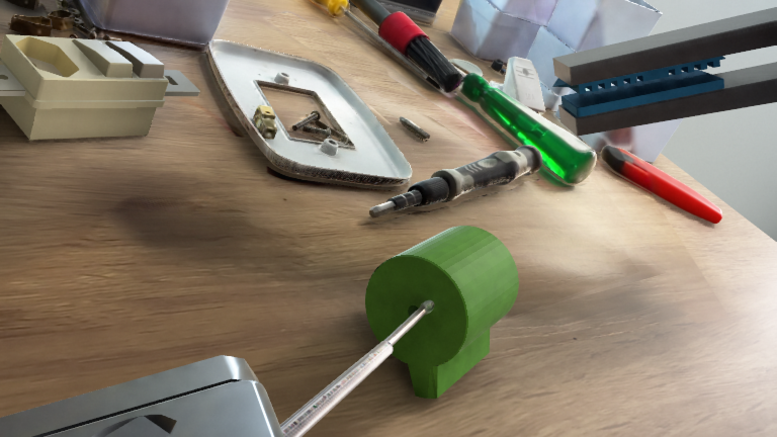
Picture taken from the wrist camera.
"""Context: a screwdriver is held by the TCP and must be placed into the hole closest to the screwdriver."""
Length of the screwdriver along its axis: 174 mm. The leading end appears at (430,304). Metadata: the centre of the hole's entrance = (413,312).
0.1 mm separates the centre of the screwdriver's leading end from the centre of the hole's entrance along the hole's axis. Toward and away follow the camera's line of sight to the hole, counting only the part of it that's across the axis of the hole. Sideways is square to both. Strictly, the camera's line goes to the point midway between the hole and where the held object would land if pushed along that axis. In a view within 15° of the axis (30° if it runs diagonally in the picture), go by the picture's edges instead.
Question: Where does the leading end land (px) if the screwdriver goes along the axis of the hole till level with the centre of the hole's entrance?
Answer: (430,304)
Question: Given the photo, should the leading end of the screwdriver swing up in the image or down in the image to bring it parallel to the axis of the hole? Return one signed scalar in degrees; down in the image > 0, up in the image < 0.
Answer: 4.7
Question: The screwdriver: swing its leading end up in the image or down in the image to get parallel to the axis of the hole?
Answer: Down
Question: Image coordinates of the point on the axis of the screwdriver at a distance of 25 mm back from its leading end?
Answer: (397,333)
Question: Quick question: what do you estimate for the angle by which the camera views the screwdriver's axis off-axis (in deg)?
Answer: 34.0
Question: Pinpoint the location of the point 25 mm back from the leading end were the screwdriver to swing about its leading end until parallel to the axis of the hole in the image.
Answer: (393,328)
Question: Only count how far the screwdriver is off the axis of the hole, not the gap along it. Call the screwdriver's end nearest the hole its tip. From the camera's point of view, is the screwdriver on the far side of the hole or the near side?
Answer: The near side
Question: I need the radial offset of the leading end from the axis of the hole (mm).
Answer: 7.7
